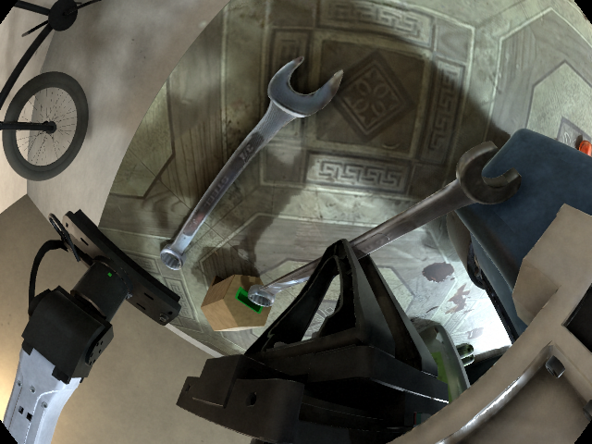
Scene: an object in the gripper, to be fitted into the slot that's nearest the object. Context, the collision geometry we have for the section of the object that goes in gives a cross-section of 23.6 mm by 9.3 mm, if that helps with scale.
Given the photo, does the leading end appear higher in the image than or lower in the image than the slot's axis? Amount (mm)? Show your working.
Leading end at (254, 298), slot at (249, 300)
Gap along the axis ≈ 3.4 mm
Pushed straight in, it lands at (252, 299)
Its miss has a component of 0.5 px toward the top of the picture
Scale that way ≈ 1.11 px/mm
Offset = 0.5 / 1.11 = 0.5 mm
=> 0.5 mm higher

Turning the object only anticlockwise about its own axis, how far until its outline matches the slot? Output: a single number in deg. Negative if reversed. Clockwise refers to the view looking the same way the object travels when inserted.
-4

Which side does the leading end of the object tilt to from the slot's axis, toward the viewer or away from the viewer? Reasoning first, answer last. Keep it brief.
Leading end at (254, 298)
50 mm back along its center line: (288, 284)
If it were straight, that would be at (292, 285)
The difference has a component of 2.7 px toward the viewer
At about 0.96 px/mm, that's 2.7 / 0.96 = 2.8 mm
Its rear end leans asin(2.8 / 50) = 3° that way, so its leading end points away from the viewer
=> Away

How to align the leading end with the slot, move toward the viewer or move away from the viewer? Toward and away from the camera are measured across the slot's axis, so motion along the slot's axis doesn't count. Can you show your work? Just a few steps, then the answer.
Leading end at (254, 298), slot at (249, 300)
Gap along the axis ≈ 3.4 mm
Pushed straight in, it lands at (252, 299)
Its miss has a component of 3.1 px away from the viewer
Scale that way ≈ 0.9 px/mm
Offset = 3.1 / 0.9 = 3.4 mm
=> Toward
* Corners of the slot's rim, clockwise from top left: (241, 288), (262, 303), (258, 312), (236, 298)
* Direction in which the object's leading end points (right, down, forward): [-0.63, 0.44, 0.64]
